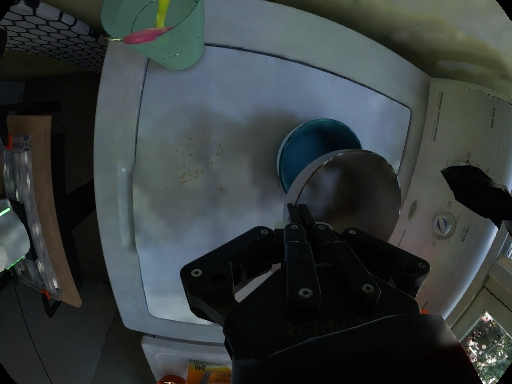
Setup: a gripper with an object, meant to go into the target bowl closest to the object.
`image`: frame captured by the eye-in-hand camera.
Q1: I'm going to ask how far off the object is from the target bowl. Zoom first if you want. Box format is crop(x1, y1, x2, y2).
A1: crop(200, 80, 430, 310)
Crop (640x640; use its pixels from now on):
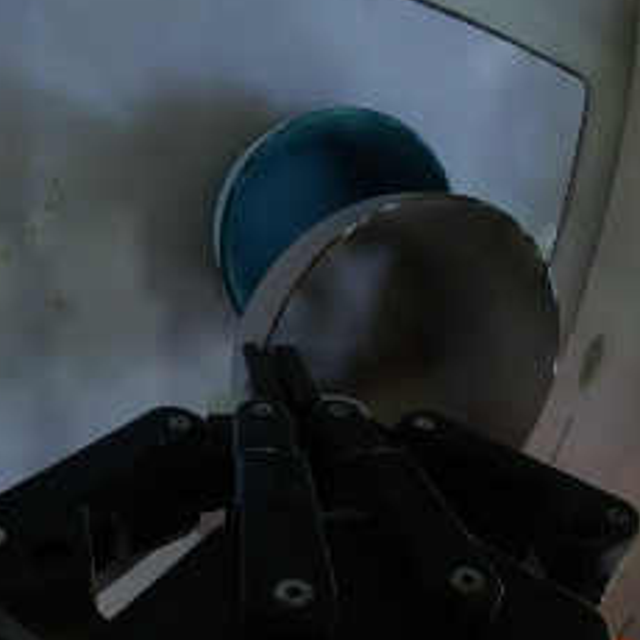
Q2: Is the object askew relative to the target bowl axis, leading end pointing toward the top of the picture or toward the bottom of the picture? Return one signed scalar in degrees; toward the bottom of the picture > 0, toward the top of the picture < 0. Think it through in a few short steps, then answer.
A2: Leading end at [349, 326]
50 mm back along its center line: [412, 370]
If it were straight, that would be at [410, 380]
The difference has a component of 9.5 px toward the top of the picture
At about 2.83 px/mm, that's 9.5 / 2.83 = 3.4 mm
Its back end leans asin(3.4 / 50) = 4° that way, so its leading end points toward the bottom of the picture
So: 4
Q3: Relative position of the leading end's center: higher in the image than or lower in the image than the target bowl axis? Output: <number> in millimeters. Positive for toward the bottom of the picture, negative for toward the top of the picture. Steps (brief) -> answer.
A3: Leading end at [349, 326], target bowl at [348, 241]
Gap along the axis ≈ 31.9 mm
Pushed straight in, it lands at [319, 301]
Its miss has a component of 59.1 px toward the bottom of the picture
Scale that way ≈ 2.19 px/mm
Offset = 59.1 / 2.19 = 27.0 mm
So: 27.0
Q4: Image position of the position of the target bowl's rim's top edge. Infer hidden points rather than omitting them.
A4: [356, 113]
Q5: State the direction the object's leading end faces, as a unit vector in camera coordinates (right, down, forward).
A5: [-0.12, -0.27, 0.96]
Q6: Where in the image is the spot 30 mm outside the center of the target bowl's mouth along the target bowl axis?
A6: [379, 258]
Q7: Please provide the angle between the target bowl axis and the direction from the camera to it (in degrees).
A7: 28
